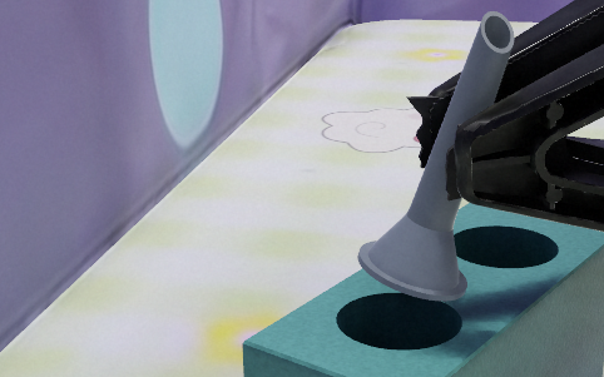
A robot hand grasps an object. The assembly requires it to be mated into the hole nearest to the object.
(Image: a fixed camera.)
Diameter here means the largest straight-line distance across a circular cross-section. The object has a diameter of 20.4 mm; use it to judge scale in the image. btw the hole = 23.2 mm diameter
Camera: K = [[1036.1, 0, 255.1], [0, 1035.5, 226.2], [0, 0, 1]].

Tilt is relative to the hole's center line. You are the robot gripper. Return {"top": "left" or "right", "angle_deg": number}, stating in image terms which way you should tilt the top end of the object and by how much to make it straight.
{"top": "left", "angle_deg": 17}
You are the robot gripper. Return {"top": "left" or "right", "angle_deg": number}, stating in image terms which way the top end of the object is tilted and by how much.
{"top": "right", "angle_deg": 17}
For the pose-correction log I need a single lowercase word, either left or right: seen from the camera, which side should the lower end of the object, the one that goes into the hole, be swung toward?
right
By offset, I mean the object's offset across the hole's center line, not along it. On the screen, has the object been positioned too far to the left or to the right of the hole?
It has been positioned too far to the right.
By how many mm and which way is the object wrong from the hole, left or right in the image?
2.1 mm right
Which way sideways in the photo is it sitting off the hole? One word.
right
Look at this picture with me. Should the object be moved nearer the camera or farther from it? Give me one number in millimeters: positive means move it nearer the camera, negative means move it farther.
-0.8 mm
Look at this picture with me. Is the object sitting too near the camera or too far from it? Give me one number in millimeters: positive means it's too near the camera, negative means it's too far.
+0.8 mm
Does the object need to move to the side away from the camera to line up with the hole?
Yes
